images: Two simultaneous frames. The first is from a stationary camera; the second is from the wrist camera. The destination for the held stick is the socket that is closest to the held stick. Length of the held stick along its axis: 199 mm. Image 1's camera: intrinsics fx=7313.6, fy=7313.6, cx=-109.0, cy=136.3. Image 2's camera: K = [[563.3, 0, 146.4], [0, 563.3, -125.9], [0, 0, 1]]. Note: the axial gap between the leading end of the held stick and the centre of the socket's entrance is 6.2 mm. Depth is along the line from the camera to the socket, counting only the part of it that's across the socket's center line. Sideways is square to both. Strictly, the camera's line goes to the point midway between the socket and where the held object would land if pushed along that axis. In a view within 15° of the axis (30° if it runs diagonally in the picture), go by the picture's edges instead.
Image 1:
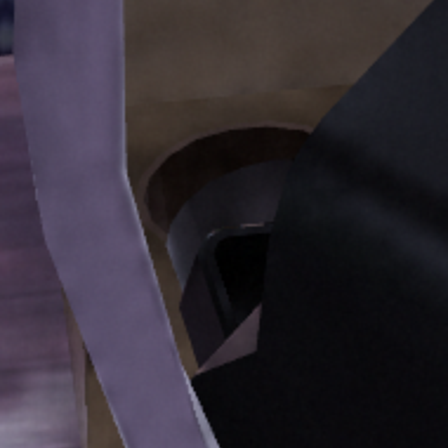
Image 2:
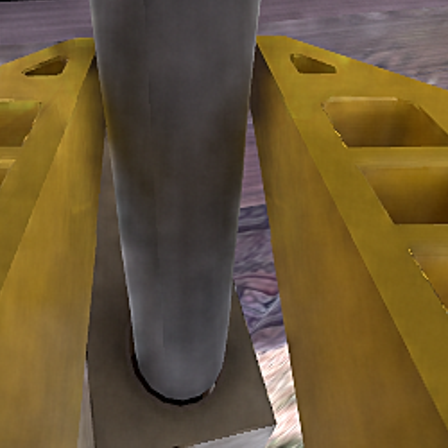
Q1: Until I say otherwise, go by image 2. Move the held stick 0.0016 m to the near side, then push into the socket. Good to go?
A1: No. That move goes the wrong way. Tilt the held stick's back end 7° right and 8° to the far side, pivoting on its leading end. Move the held stick 0.0016 m to the far side. Then slide it straight in.
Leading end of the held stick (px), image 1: x=259, y=222
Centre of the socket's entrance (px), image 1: x=249, y=188
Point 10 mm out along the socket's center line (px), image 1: x=259, y=256
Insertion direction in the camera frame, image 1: [-0.09, -0.80, 0.60]
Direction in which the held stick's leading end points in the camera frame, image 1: [-0.25, -0.74, 0.62]
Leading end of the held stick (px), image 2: x=179, y=340
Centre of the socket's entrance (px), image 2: x=176, y=344
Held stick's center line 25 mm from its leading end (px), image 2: x=179, y=298
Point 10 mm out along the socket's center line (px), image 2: x=182, y=325
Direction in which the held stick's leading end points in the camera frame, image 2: [0.04, 0.84, 0.54]
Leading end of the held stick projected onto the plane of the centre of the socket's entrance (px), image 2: x=176, y=352
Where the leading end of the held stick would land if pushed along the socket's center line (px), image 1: x=253, y=180
